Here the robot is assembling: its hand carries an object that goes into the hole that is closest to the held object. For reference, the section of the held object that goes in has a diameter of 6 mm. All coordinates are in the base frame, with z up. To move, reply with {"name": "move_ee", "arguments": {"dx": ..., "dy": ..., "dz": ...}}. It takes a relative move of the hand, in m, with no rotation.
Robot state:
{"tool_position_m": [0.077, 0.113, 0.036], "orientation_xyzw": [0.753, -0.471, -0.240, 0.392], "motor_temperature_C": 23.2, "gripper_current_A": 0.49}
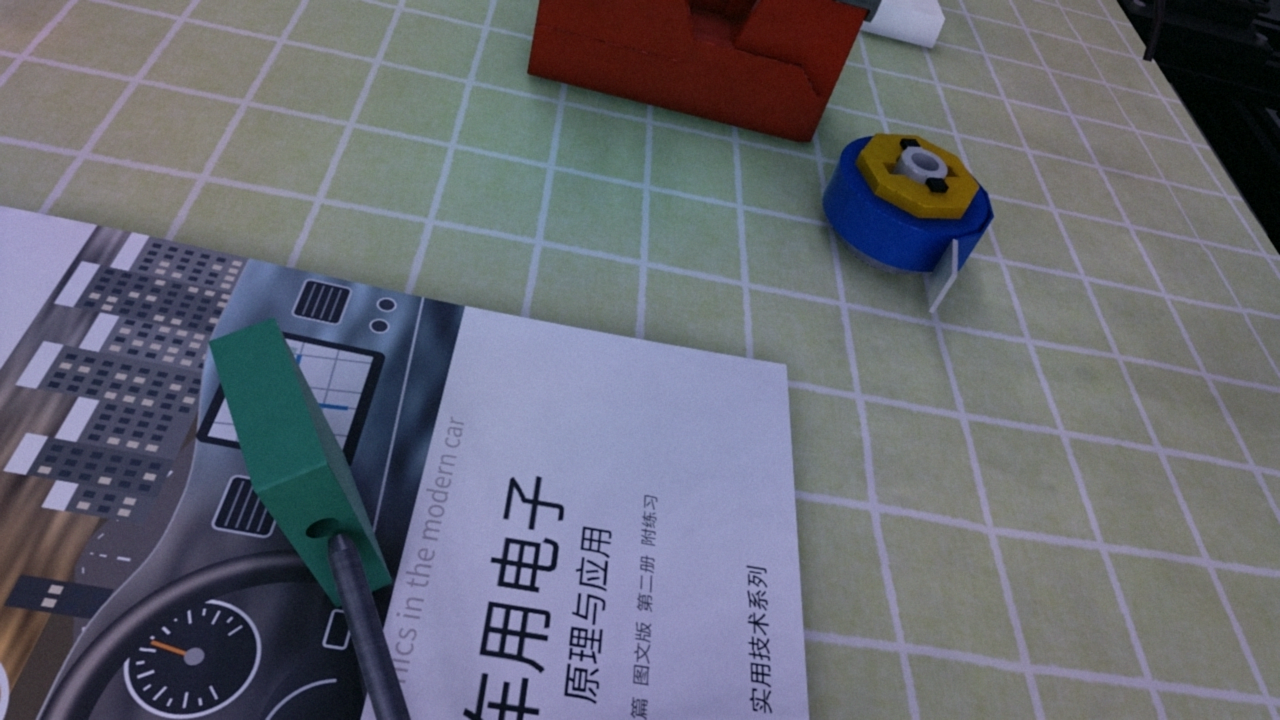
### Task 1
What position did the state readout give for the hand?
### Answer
[0.077, 0.113, 0.036]

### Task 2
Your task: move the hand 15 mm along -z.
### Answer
{"name": "move_ee", "arguments": {"dx": 0.000, "dy": 0.000, "dz": -0.015}}
